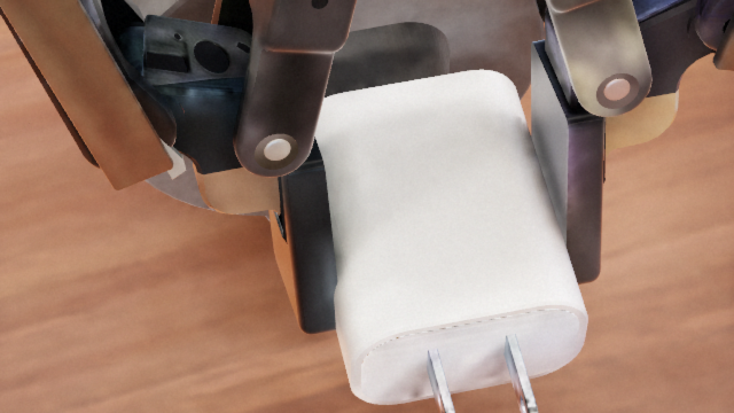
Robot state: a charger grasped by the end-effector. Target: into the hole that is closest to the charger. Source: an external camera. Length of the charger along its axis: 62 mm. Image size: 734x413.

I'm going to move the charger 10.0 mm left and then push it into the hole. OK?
Yes. It's already straight, so go ahead.

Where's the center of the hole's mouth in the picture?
(330, 84)

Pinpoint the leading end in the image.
(403, 120)

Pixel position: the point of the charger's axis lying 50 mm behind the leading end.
(474, 372)

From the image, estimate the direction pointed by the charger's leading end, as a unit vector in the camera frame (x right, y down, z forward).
[-0.22, -0.82, 0.53]

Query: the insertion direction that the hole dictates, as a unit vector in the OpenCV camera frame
[-0.23, -0.80, 0.56]

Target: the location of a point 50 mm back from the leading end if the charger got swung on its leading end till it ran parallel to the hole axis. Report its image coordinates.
(479, 366)

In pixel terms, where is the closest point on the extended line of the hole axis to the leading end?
(346, 137)

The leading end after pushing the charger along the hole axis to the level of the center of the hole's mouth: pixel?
(386, 68)
